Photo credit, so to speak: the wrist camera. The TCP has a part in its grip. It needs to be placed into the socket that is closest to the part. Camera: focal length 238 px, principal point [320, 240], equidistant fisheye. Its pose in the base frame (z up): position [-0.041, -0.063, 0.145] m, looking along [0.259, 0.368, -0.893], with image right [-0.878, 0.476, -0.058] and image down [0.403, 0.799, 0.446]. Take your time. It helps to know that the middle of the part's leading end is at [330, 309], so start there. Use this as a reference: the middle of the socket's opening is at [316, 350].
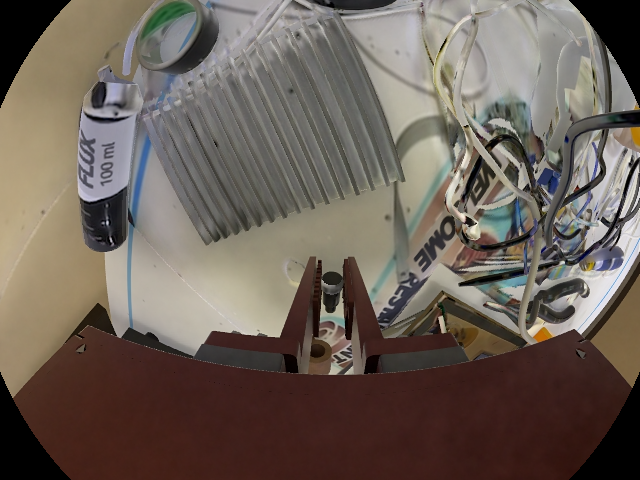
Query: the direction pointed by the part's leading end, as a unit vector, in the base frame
[0.48, 0.86, -0.18]
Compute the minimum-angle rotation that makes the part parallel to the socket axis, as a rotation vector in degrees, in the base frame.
[9, -5, 0]
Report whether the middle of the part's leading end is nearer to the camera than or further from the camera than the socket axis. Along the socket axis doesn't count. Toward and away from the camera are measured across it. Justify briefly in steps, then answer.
Leading end at [330, 309], socket at [316, 350]
Gap along the axis ≈ 34.1 mm
Pushed straight in, it lands at [328, 342]
Its miss has a component of 8.1 px further from the camera
Scale that way ≈ 1.09 px/mm
Offset = 8.1 / 1.09 = 7.4 mm
Answer: Further
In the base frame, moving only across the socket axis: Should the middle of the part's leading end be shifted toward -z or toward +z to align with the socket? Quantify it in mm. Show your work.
Move to the right ≈ -8.3 mm, along [-0.87, 0.48, -0.03]
Move further from the camera ≈ -7.4 mm, along [0.02, -0.01, -1.00]
z: -8.3 × -0.03 + -7.4 × -1.0 = 7.6 mm
Answer: +z, 7.6 mm
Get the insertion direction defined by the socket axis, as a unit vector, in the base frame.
[0.48, 0.87, 0.00]
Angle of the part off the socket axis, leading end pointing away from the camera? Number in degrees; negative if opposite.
10
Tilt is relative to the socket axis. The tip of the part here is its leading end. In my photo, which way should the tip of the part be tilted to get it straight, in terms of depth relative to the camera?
Toward the camera
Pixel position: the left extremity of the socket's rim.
[307, 350]
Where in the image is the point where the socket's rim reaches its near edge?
[316, 357]
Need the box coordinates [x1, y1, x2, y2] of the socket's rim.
[307, 344, 325, 357]
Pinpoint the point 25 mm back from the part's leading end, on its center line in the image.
[331, 281]
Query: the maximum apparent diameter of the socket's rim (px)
18 px
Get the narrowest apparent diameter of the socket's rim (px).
14 px
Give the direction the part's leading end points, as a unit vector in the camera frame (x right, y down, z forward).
[0.00, 0.80, 0.60]
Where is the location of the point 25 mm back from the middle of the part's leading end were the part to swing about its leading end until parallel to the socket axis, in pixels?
[331, 276]
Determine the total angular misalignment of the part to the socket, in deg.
10 degrees
